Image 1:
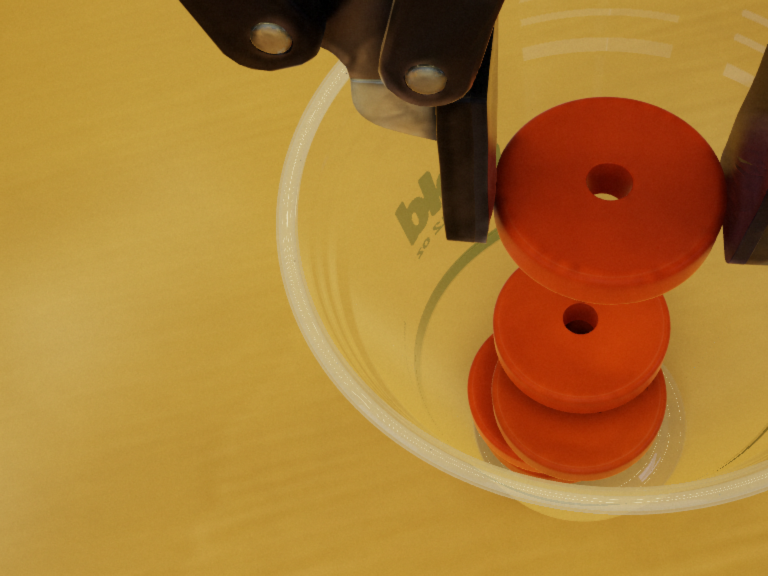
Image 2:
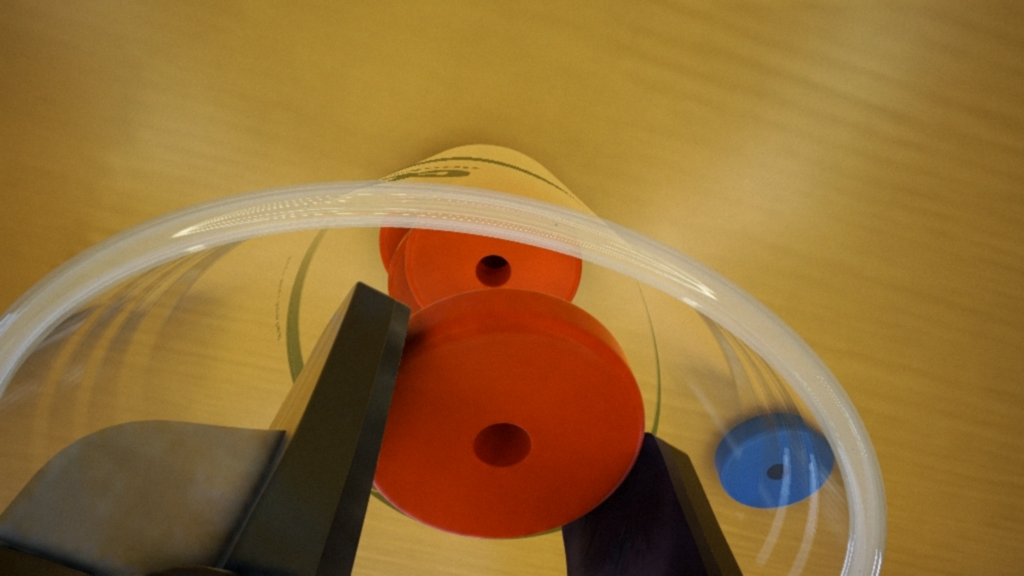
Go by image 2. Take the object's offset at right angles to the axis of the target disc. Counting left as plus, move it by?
2.5 mm
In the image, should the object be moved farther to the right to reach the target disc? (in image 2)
No
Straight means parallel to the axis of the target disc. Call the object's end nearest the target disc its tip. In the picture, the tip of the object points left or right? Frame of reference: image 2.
left
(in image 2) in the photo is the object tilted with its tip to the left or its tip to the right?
left
